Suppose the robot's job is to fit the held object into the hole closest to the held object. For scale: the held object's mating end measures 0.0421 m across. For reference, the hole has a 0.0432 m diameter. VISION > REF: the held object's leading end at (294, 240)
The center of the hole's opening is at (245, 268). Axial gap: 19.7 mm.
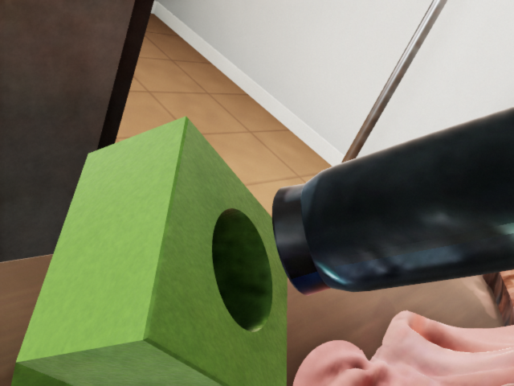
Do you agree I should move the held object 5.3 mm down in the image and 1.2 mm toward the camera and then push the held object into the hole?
Yes. It's already straight, so go ahead.
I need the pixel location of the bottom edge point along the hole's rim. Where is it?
(259, 330)
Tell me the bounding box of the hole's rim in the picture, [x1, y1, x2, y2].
[211, 208, 272, 331]
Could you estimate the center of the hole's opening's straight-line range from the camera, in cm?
17.4 cm
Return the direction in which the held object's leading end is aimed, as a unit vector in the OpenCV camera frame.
[-0.90, 0.26, 0.36]
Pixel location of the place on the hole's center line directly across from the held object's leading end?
(296, 256)
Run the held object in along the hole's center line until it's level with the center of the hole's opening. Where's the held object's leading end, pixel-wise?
(243, 253)
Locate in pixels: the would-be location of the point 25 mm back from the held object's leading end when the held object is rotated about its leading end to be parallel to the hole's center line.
(365, 223)
